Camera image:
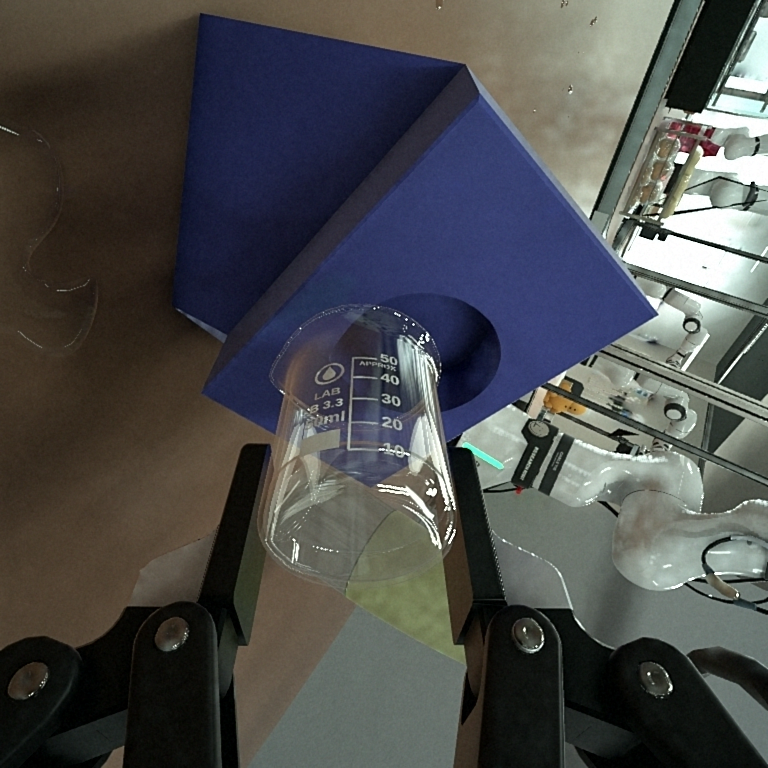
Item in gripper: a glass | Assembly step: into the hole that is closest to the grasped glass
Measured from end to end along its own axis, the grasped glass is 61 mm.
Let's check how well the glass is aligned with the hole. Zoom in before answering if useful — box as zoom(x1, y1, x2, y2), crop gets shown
zoom(190, 220, 630, 660)
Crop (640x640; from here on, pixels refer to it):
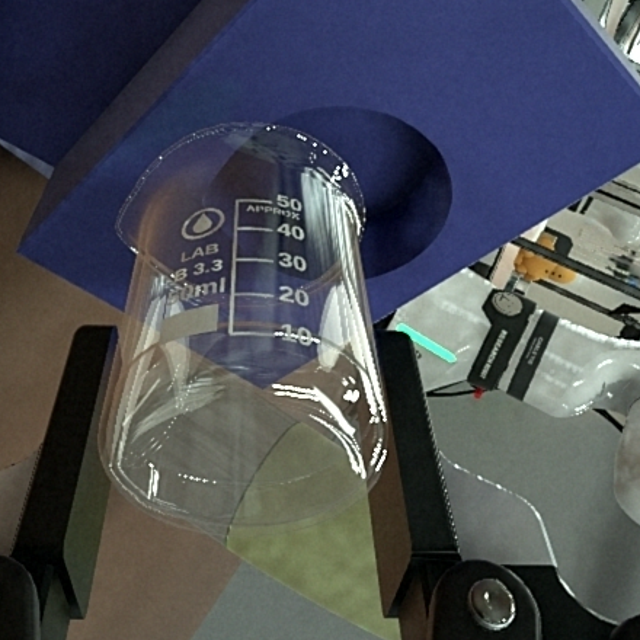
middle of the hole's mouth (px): (326, 203)
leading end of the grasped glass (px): (241, 219)
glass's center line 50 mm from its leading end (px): (233, 413)
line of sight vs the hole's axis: 40 degrees
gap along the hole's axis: 3.9 mm
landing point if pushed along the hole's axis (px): (242, 207)
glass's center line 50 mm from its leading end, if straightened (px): (214, 426)
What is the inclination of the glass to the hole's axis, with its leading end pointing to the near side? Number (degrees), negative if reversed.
-4
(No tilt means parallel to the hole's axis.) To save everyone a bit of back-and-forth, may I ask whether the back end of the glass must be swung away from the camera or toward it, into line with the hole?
Away
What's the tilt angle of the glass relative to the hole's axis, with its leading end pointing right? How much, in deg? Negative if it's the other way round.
-3
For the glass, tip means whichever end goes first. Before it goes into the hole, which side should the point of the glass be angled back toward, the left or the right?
It should be angled back toward the right.
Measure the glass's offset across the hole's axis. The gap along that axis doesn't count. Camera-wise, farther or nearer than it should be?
Farther
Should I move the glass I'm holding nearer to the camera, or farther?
I should move it nearer.
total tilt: 5 degrees
